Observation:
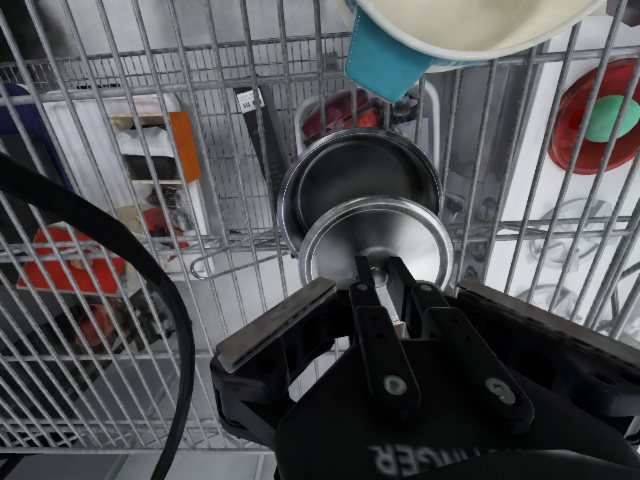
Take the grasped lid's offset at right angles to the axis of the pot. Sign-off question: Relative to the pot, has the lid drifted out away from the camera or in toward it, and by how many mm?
Out away from the camera, 37.1 mm
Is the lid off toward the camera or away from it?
away
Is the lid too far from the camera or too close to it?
Too far from the camera, by 37.1 mm.
